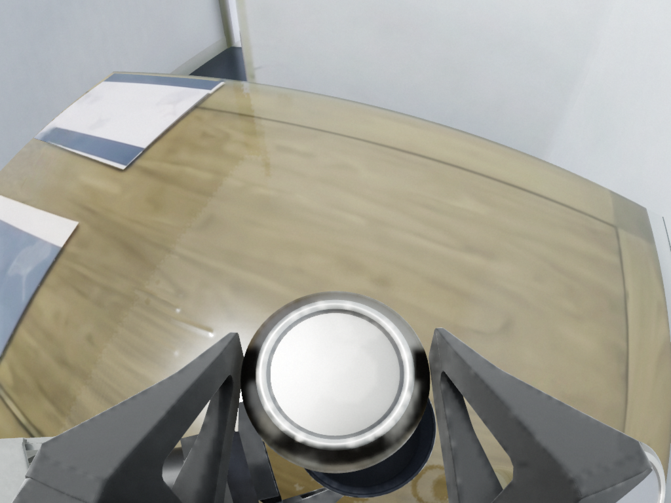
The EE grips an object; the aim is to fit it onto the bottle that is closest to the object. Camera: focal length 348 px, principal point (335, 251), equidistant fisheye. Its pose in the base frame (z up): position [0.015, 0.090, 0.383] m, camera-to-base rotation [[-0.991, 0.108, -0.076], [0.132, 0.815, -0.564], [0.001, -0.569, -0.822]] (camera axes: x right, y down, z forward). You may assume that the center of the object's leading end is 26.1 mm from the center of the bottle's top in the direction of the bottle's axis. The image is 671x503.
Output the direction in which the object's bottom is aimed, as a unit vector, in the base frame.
[-0.01, 0.00, -1.00]
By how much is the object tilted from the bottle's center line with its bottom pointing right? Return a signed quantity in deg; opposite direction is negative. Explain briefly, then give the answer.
Bottom at (335, 380)
10 mm back along its center line: (335, 373)
If it were straight, that would be at (335, 373)
The difference has a component of 0.3 px left
At about 3.18 px/mm, that's 0.3 / 3.18 = 0.1 mm
Its rear end leans asin(0.1 / 10) = 1° that way, so its bottom points right
=> 1
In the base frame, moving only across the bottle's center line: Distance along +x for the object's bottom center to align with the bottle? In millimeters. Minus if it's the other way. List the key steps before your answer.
Move right ≈ 11.9 mm, along [-0.99, 0.13, 0.00]
Move toward the bottom of the picture ≈ 13.9 mm, along [0.13, 0.99, 0.00]
x: 11.9 × -0.99 + 13.9 × 0.13 = -10.0 mm
=> -10.0
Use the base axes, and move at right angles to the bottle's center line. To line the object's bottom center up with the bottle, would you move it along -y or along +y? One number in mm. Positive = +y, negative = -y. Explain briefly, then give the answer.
Move right ≈ 11.9 mm, along [-0.99, 0.13, 0.00]
Move toward the bottom of the picture ≈ 13.9 mm, along [0.13, 0.99, 0.00]
y: 11.9 × 0.13 + 13.9 × 0.99 = 15.3 mm
=> 15.3
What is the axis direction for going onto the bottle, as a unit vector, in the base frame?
[0.00, 0.00, -1.00]
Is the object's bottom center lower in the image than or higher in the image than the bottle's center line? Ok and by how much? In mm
13.9 mm higher
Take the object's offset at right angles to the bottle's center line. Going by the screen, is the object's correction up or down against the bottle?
The correction is down on the screen.
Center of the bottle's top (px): (365, 427)
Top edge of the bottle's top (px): (363, 358)
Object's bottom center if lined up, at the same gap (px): (371, 419)
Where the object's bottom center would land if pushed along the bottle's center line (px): (335, 394)
